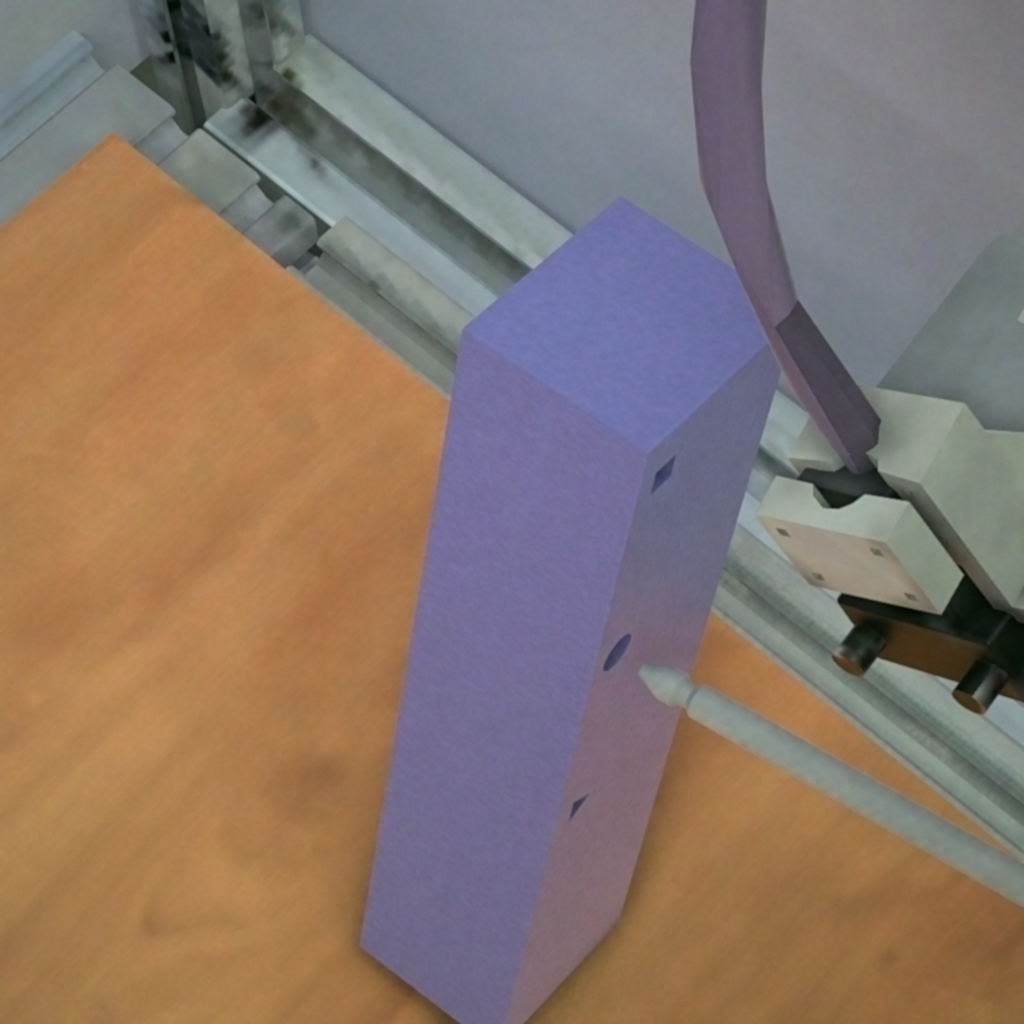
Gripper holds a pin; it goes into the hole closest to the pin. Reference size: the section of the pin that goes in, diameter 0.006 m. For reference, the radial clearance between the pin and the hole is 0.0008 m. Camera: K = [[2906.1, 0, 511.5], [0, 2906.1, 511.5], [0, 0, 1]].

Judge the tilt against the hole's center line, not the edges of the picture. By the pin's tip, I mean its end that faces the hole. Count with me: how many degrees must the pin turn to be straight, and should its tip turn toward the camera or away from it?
8 degrees, toward the camera.

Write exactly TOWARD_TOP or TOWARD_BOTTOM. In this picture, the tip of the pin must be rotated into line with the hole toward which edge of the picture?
TOWARD_TOP

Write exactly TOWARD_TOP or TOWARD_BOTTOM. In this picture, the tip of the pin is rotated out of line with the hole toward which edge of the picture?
TOWARD_BOTTOM
